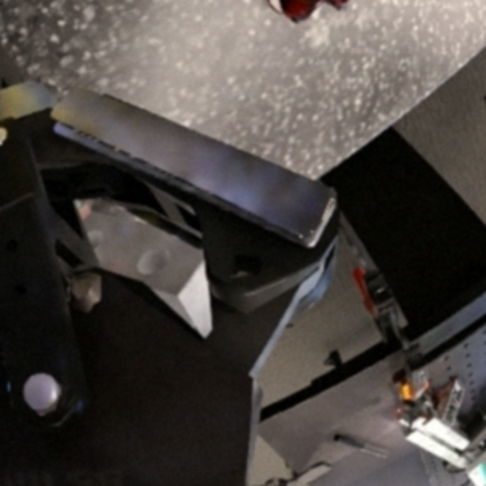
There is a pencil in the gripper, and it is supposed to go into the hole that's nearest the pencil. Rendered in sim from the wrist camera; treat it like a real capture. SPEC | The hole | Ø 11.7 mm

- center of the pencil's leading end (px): (83, 212)
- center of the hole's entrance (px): (89, 241)
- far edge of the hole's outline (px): (84, 234)
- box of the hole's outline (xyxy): [75, 230, 102, 253]
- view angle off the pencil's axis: 50 deg
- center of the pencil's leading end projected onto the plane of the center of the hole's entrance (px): (101, 238)
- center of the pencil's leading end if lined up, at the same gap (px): (70, 216)
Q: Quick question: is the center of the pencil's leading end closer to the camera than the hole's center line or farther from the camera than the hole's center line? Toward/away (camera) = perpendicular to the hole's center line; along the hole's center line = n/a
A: closer
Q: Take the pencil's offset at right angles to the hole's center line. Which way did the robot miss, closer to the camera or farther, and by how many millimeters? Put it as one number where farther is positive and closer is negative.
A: -3.0 mm
